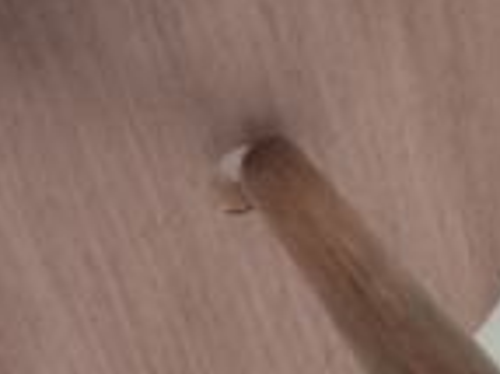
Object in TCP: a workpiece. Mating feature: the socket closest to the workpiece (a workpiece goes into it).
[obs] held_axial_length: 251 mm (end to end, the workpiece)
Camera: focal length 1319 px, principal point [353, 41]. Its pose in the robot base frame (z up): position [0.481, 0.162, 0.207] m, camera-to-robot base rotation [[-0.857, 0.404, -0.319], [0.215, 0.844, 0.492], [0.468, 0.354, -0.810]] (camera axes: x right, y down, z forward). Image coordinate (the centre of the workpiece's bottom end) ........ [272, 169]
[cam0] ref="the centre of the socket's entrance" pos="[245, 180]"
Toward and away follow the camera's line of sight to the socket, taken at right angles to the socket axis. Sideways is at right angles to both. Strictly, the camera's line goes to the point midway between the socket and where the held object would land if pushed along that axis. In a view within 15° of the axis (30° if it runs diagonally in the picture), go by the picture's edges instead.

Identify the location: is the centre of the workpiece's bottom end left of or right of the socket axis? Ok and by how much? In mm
4.8 mm right
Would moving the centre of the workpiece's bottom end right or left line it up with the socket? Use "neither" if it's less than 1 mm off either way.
Left
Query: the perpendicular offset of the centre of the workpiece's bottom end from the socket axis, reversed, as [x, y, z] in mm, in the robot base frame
[4.4, 2.0, 0.0]
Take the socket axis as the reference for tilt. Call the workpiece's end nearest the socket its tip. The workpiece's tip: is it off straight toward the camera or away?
Away, by 20°.
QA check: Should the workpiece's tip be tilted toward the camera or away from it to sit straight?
The tip should be tilted 20° toward the camera.
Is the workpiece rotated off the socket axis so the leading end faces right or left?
Right
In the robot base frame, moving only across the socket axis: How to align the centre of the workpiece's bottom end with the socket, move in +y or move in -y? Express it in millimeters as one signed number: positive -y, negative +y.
-2.0
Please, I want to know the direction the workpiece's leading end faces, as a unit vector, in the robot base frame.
[-0.16, 0.30, -0.94]
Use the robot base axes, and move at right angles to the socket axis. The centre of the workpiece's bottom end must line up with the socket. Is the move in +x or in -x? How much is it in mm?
4.4 mm +x
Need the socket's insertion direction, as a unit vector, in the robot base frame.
[0.00, 0.00, -1.00]
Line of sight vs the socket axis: 36°
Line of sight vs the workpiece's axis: 17°
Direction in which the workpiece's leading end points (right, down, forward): [-0.24, -0.14, 0.96]
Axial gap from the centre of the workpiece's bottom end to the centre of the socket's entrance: 3.5 mm
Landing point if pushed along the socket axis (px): [264, 160]
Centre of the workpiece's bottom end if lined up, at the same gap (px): [253, 188]
